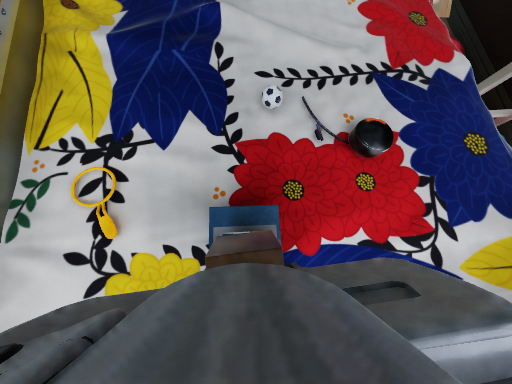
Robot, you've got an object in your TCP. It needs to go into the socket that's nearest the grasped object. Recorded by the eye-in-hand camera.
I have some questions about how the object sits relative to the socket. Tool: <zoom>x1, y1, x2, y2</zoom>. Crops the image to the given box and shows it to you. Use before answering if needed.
<zoom>200, 200, 310, 310</zoom>
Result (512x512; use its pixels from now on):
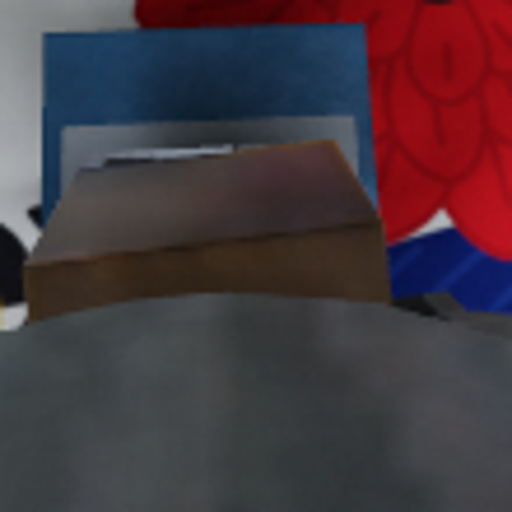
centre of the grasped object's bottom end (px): [220, 280]
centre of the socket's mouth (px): [215, 275]
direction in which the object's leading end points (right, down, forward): [-0.05, -0.03, 1.00]

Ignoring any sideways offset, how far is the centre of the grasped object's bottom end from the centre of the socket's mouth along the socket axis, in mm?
Unclear when looking along the axis: probably 7 to 30 mm. A side view would settle it.
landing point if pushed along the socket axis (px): [219, 276]

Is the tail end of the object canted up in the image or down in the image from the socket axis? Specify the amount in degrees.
Can't tell exactly from this view: probably between 22° up and 26° down. I'd look again from closer, or from another side.

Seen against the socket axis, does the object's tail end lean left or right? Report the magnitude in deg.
Can't tell exactly from this view: probably between 11° left and 37° right. A closer look or another angle would help.

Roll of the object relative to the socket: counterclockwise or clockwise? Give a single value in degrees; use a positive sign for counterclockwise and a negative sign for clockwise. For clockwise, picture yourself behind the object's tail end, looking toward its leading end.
4

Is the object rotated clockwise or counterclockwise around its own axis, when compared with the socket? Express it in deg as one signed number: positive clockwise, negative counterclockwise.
-4
